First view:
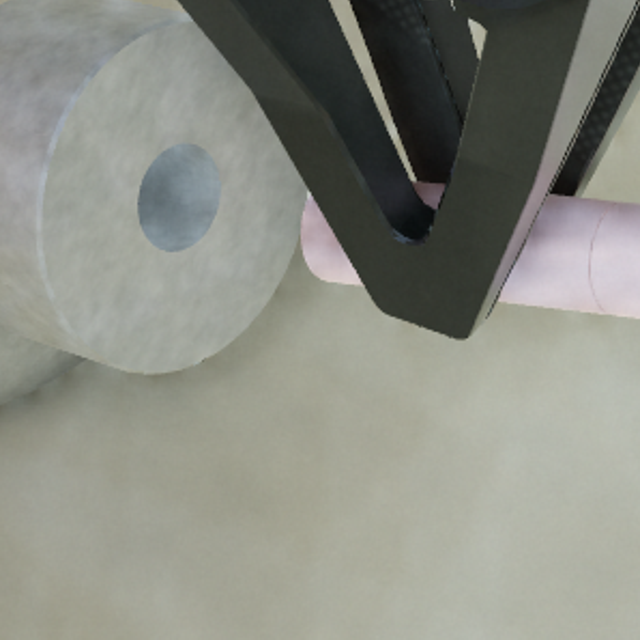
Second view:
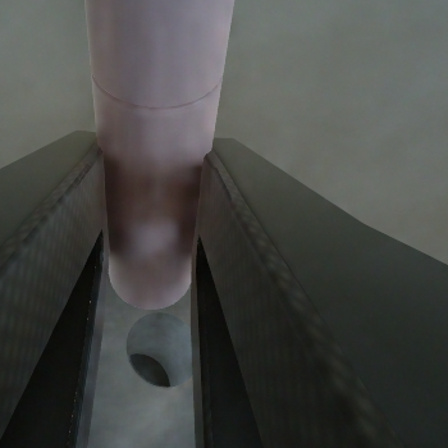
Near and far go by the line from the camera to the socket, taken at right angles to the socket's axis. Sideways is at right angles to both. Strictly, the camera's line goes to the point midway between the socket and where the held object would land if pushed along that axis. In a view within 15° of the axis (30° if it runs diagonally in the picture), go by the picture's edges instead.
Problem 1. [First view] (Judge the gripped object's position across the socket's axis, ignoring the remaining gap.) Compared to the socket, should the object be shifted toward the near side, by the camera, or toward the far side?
Toward the near side, 8.0 mm.
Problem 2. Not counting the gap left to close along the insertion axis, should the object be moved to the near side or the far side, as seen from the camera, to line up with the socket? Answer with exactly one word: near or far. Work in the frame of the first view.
near
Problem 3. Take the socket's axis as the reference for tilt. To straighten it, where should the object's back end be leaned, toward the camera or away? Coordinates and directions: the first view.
It should be leaned toward the camera.
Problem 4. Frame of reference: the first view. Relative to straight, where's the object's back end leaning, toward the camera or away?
It's leaning away from the camera.
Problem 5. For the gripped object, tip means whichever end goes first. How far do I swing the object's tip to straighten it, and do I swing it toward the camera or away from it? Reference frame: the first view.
9°, away from the camera
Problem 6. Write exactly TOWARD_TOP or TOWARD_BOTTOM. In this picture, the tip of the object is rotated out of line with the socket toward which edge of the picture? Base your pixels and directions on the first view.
TOWARD_BOTTOM
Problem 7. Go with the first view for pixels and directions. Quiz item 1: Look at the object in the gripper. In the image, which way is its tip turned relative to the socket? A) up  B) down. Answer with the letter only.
B
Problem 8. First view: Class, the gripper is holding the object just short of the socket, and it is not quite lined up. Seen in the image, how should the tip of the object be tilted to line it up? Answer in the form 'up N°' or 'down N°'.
up 7°
